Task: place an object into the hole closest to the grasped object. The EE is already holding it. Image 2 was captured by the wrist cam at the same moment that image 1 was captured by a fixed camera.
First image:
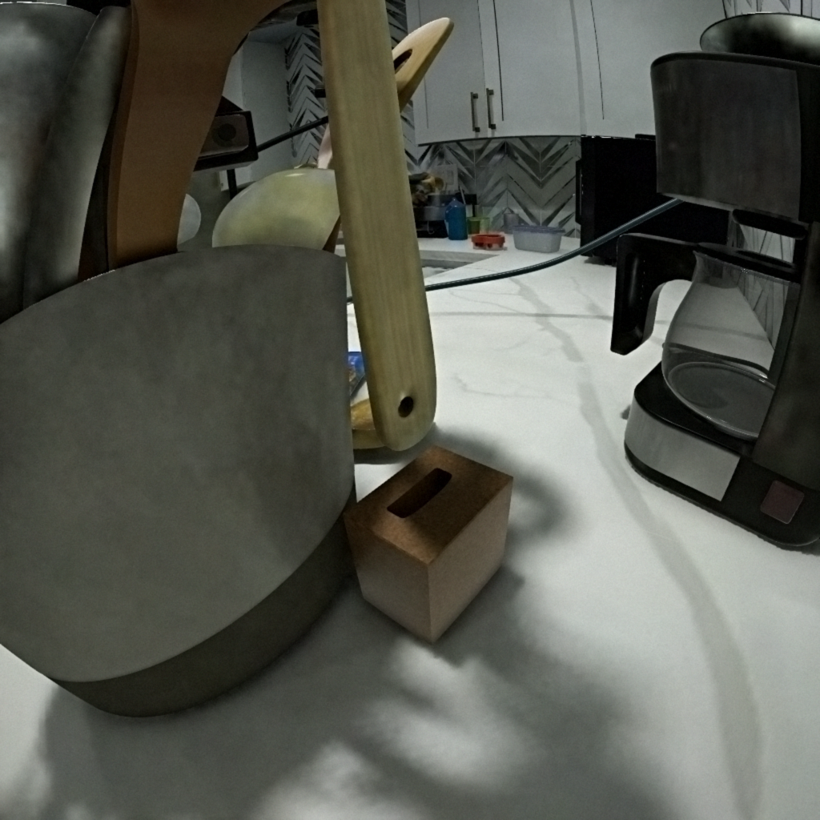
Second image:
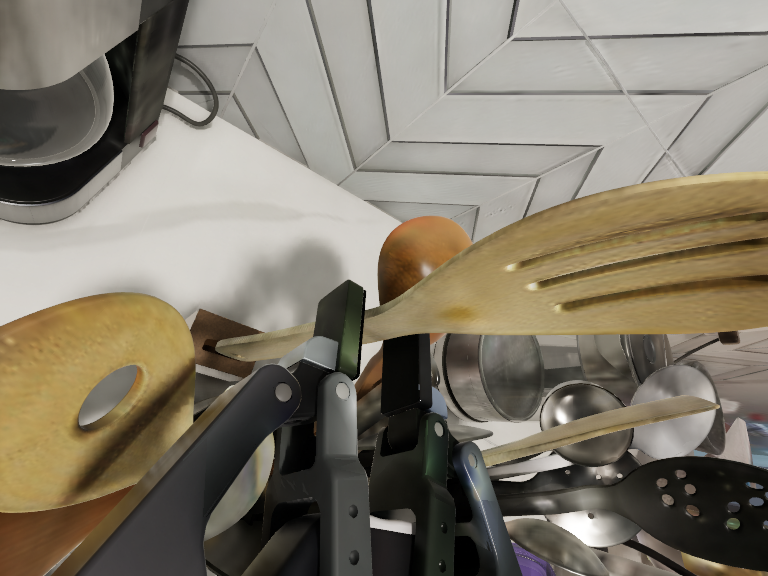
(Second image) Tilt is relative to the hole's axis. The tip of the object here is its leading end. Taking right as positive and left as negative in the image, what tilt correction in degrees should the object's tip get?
4°
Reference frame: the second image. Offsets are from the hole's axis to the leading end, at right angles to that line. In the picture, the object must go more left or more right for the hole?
More right
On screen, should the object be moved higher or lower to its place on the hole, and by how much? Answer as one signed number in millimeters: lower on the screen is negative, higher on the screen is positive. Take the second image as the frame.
+4.4 mm
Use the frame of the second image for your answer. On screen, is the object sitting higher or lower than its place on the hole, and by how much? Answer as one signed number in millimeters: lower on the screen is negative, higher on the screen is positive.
-4.4 mm
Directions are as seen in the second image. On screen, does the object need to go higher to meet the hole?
Yes
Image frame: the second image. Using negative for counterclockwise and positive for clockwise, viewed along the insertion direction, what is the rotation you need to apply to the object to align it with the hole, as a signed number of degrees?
-3°
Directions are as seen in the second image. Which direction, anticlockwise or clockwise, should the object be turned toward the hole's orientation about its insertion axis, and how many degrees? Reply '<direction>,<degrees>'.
anticlockwise,3
